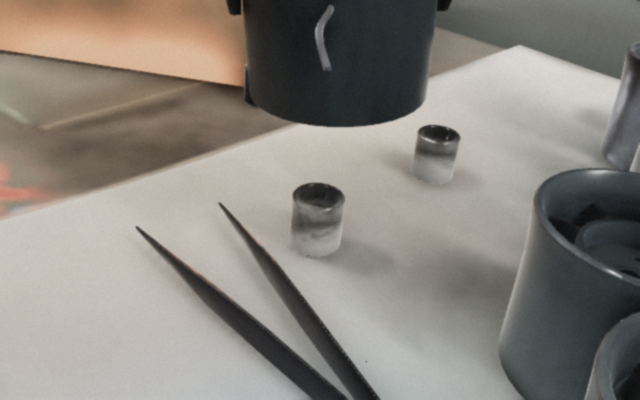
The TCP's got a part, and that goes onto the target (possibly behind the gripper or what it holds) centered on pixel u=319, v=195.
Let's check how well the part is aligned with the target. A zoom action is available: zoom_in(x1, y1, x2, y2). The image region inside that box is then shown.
zoom_in(180, 0, 560, 380)
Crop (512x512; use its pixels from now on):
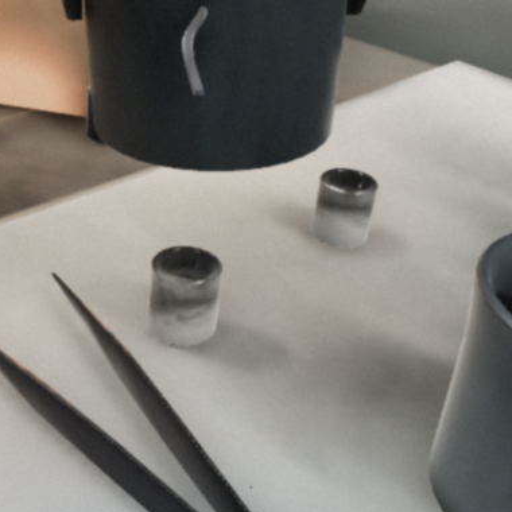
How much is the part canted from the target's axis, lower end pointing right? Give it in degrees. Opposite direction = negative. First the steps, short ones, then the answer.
Lower end at (212, 120)
20 mm back along its center line: (214, 30)
If it were straight, that would be at (221, 30)
The difference has a component of 7.4 px left
At about 4.81 px/mm, that's 7.4 / 4.81 = 1.5 mm
Its upper end leans asin(1.5 / 20) = 4° that way, so its lower end points right
Answer: 4
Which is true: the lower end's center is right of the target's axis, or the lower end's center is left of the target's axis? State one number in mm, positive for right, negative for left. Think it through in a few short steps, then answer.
Lower end at (212, 120), target at (187, 263)
Gap along the axis ≈ 39.9 mm
Pushed straight on, it lands at (196, 274)
Its miss has a component of 10.1 px right
Scale that way ≈ 4.05 px/mm
Offset = 10.1 / 4.05 = 2.5 mm
Answer: 2.5
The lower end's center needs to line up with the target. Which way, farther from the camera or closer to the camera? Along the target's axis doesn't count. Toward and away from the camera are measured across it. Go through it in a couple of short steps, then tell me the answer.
Lower end at (212, 120), target at (187, 263)
Gap along the axis ≈ 39.9 mm
Pushed straight on, it lands at (196, 274)
Its miss has a component of 10.1 px closer to the camera
Scale that way ≈ 2.11 px/mm
Offset = 10.1 / 2.11 = 4.8 mm
Answer: Farther
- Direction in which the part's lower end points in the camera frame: [-0.01, 0.85, 0.53]
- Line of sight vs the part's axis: 68°
